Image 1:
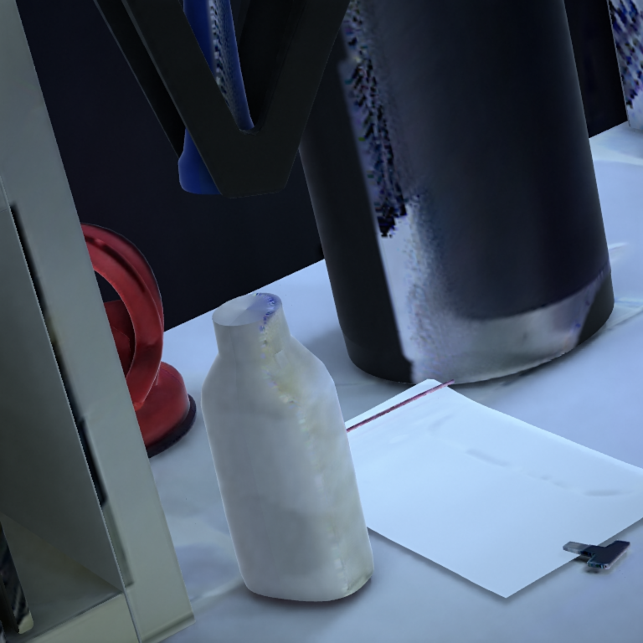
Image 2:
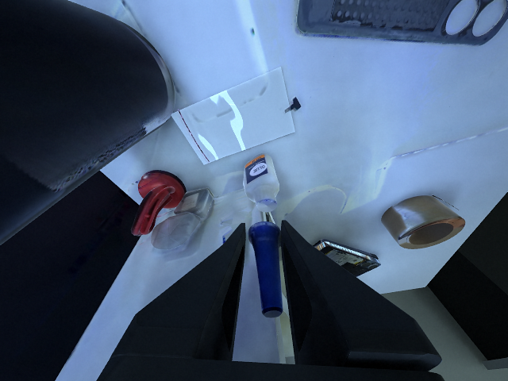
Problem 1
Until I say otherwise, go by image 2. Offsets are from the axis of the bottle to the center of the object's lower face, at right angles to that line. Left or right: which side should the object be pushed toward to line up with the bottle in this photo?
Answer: right

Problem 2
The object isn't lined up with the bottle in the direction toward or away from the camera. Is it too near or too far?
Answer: Too near

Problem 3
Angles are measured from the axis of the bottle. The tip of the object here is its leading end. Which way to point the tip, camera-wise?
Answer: Toward the camera.
